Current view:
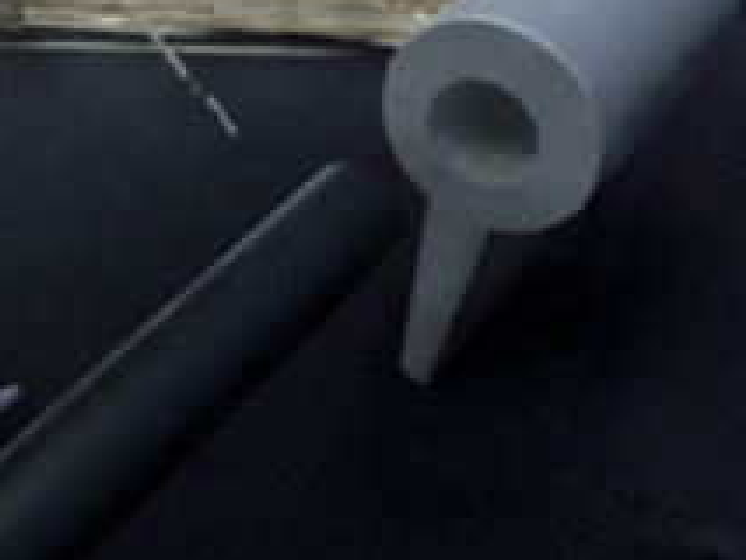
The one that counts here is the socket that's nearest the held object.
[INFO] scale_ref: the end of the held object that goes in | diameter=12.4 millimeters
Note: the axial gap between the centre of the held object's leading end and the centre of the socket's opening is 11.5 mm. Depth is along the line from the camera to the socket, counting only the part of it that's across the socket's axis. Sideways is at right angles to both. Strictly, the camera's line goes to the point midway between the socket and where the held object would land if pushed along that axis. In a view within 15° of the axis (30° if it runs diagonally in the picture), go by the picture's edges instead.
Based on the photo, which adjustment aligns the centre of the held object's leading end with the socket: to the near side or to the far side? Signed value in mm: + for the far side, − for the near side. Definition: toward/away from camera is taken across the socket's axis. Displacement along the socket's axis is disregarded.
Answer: -8.4
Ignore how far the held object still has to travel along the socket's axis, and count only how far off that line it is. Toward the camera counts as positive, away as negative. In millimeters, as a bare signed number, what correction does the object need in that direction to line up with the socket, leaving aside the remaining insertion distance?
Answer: 8.4
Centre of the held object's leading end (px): [362, 209]
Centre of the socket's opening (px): [480, 134]
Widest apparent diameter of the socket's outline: 123 px
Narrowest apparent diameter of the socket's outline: 95 px
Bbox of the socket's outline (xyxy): [427, 78, 539, 186]
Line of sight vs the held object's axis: 53.5°
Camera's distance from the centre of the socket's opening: 8.4 cm
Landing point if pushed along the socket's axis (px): [421, 154]
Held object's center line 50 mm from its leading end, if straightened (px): [10, 534]
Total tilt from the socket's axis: 0.4°
